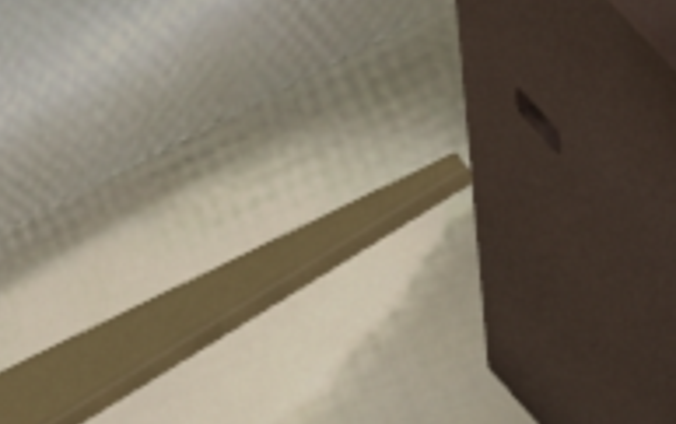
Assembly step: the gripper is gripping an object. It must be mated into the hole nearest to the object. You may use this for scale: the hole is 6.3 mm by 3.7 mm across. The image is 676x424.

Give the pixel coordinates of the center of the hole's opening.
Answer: (538, 121)

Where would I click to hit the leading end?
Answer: (464, 167)

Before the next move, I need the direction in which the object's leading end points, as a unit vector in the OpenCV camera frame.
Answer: [0.85, -0.50, 0.19]

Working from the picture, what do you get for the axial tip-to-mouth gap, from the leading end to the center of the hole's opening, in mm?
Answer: 9

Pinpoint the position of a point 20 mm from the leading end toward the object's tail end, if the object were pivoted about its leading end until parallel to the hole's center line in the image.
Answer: (264, 294)

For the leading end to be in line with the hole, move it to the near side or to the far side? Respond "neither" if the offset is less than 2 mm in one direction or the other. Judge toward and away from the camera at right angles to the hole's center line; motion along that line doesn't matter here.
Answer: far side

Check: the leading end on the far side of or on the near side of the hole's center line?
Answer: near side

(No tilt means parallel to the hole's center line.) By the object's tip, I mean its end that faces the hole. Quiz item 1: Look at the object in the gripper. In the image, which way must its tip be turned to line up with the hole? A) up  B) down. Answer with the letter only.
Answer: A

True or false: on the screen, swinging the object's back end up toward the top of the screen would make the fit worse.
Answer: True

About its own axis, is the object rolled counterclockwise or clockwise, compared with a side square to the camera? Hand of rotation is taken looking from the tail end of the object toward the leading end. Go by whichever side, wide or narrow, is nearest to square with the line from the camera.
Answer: counterclockwise

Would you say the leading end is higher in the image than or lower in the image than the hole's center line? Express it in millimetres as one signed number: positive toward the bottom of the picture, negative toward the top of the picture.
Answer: 0

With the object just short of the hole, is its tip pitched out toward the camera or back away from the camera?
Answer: Out toward the camera
